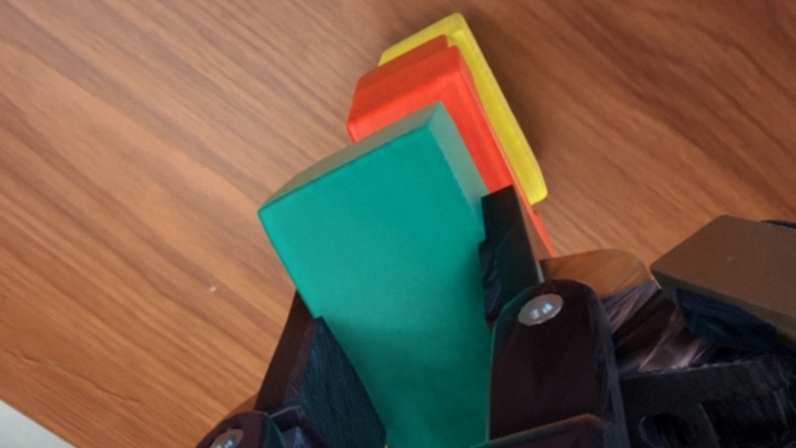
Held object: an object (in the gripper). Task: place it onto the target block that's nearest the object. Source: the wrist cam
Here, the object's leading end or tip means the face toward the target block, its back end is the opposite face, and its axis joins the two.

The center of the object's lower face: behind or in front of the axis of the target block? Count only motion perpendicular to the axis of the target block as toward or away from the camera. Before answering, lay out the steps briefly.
Leading end at (445, 277), target block at (456, 210)
Gap along the axis ≈ 38.4 mm
Pushed straight on, it lands at (444, 197)
Its miss has a component of 13.0 px toward the viewer
Scale that way ≈ 4.01 px/mm
Offset = 13.0 / 4.01 = 3.2 mm
Final answer: In front
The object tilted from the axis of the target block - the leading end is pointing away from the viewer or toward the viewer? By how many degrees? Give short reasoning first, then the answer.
Leading end at (445, 277)
20 mm back along its center line: (438, 322)
If it were straight, that would be at (446, 338)
The difference has a component of 15.3 px toward the viewer
At about 5.44 px/mm, that's 15.3 / 5.44 = 2.8 mm
Its back end leans asin(2.8 / 20) = 8° that way, so its leading end points away from the viewer
Final answer: Away, 8°
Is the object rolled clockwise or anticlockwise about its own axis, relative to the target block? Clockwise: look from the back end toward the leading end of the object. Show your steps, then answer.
Across its leading end, its midline runs from (377, 308) to (517, 245)
Matched to the target block, that would run from (375, 306) to (518, 247)
So it's rolled about 2° anticlockwise
Final answer: Anticlockwise
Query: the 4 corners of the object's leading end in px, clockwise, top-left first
(300, 169), (441, 97), (588, 384), (449, 439)
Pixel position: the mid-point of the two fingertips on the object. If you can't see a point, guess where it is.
(432, 279)
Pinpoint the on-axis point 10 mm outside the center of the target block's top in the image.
(457, 228)
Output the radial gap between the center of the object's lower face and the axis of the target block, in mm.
4.2 mm
